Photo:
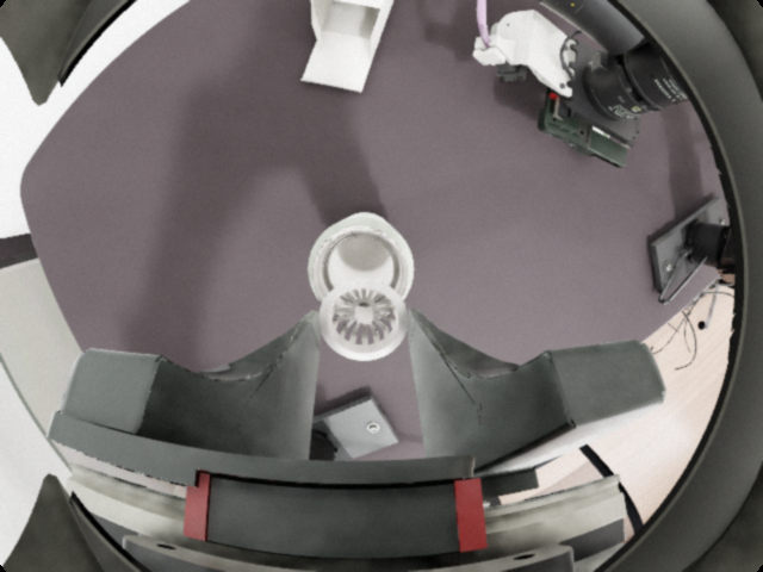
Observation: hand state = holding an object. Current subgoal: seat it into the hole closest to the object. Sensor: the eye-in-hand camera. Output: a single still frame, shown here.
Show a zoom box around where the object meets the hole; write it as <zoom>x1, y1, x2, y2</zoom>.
<zoom>220, 220, 450, 450</zoom>
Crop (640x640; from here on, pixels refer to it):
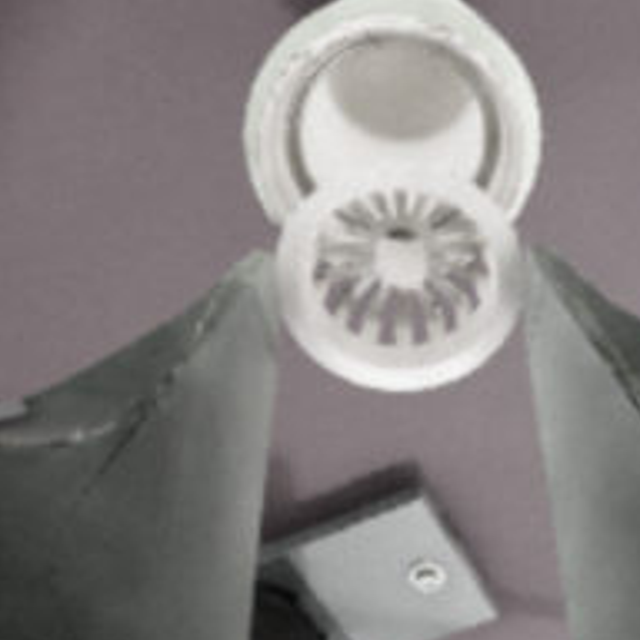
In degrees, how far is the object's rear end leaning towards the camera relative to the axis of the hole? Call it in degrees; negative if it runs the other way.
-4
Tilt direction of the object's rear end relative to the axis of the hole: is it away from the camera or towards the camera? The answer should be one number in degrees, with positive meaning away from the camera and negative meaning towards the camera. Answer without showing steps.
4
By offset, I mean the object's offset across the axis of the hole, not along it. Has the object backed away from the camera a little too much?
Yes
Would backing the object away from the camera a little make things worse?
Yes
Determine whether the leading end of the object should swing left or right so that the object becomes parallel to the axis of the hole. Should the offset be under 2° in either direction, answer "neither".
neither
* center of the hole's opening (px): (389, 158)
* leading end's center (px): (401, 245)
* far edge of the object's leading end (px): (395, 319)
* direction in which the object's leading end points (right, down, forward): [-0.03, -0.31, 0.95]
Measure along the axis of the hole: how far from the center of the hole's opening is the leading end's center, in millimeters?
Can't tell exactly from nearly end-on: about 0 to 10 mm. A side view would settle it.
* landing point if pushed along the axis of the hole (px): (401, 239)
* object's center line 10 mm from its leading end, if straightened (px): (400, 263)
